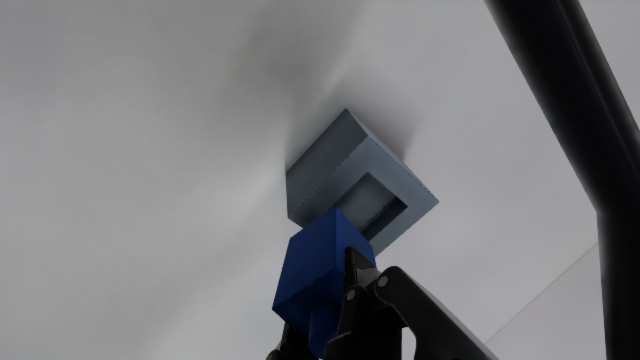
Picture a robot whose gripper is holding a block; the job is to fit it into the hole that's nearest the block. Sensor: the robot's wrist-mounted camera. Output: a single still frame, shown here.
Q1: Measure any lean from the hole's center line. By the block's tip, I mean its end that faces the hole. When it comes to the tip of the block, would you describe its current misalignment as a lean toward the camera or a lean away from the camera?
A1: Away
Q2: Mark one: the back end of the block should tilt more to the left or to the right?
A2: right
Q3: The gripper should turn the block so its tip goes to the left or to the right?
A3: So the tip goes to the left.
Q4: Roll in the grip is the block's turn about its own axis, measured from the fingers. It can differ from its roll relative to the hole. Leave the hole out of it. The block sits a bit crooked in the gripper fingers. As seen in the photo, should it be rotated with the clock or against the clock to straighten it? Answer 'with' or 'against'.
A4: against
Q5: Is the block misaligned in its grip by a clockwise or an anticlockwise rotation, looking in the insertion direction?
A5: Clockwise
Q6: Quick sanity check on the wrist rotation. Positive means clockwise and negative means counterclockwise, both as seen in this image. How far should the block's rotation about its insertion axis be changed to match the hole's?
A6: -8°
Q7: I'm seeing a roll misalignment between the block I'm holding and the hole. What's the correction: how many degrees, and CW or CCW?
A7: 8° CCW
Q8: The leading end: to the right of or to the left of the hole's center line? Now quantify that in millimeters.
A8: 34 mm left
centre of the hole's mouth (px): (365, 211)
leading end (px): (331, 242)
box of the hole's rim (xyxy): [321, 171, 408, 245]
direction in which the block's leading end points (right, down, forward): [0.05, -0.36, 0.93]
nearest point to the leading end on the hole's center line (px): (374, 228)
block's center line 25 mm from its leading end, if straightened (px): (336, 266)
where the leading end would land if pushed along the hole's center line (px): (326, 224)
